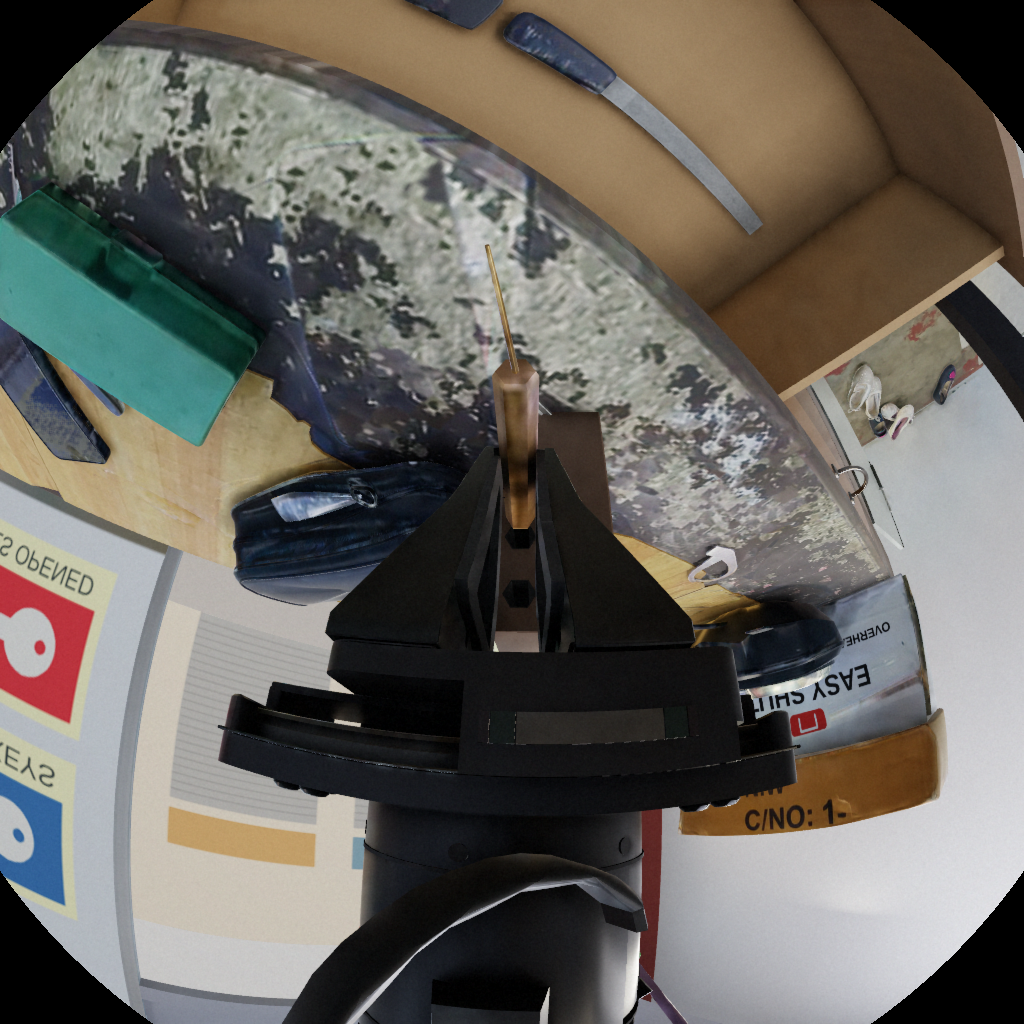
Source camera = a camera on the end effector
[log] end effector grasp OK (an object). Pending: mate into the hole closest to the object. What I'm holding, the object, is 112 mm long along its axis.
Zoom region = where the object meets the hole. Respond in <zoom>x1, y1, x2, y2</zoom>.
<zoom>440, 450, 570, 580</zoom>
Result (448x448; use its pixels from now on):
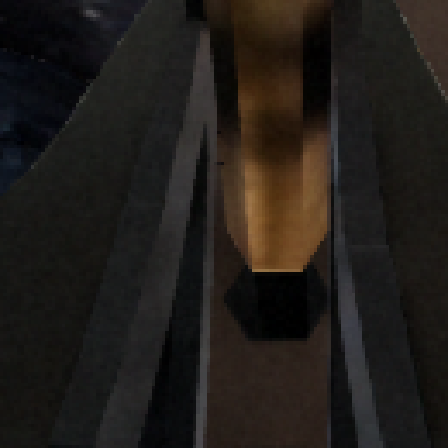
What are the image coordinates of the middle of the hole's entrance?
(278, 298)
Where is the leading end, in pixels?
(277, 237)
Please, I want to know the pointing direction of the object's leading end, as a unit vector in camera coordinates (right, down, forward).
[0.04, 0.45, 0.89]
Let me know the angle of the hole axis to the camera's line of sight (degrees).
28°
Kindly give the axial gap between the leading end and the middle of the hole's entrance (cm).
0.99 cm
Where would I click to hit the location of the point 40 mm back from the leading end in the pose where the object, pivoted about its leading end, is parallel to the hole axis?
(259, 9)
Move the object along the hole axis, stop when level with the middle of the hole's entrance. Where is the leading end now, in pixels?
(281, 280)
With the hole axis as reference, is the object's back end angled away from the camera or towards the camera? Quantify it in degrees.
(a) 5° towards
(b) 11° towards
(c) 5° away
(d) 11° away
a
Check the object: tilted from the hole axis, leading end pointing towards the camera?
No
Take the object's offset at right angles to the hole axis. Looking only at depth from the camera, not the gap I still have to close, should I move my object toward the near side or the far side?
Toward the near side.
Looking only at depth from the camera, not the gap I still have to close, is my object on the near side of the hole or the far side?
It's on the far side.
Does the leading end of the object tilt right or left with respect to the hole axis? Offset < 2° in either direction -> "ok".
ok
